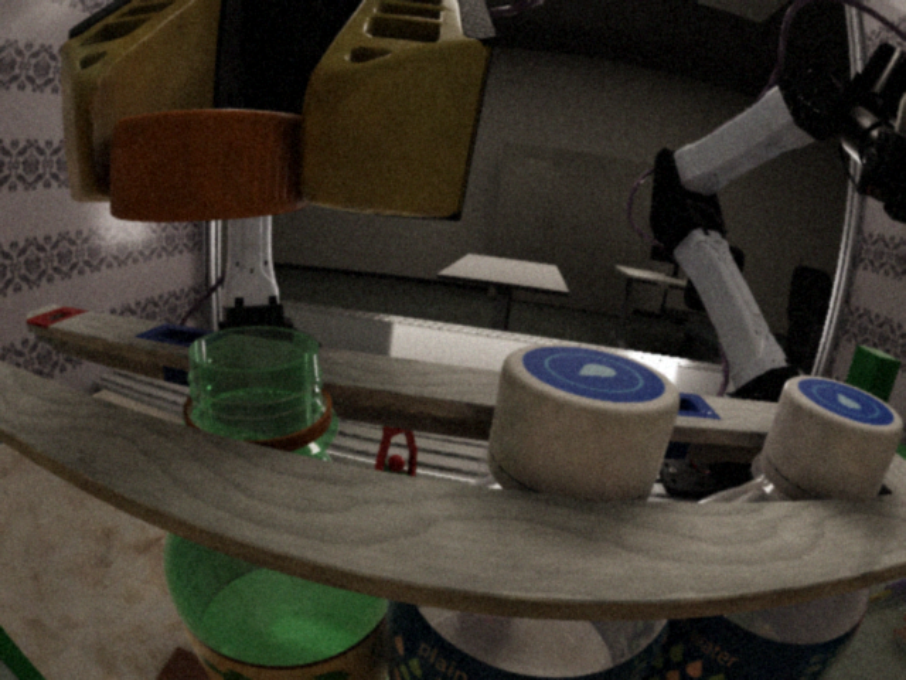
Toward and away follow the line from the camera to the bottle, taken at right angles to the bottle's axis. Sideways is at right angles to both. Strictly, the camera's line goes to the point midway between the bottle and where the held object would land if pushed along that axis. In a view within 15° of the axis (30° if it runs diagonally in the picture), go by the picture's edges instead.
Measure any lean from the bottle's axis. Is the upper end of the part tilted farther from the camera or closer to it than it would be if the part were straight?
closer

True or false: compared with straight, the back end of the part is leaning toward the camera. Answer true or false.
true

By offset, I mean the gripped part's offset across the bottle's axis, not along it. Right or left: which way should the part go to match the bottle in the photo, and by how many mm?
Right, 7.1 mm

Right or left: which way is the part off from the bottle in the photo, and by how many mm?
Left, 7.1 mm

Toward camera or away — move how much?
11.3 mm away from the camera.

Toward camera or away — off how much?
11.3 mm toward the camera.

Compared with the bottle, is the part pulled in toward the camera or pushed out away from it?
Pulled in
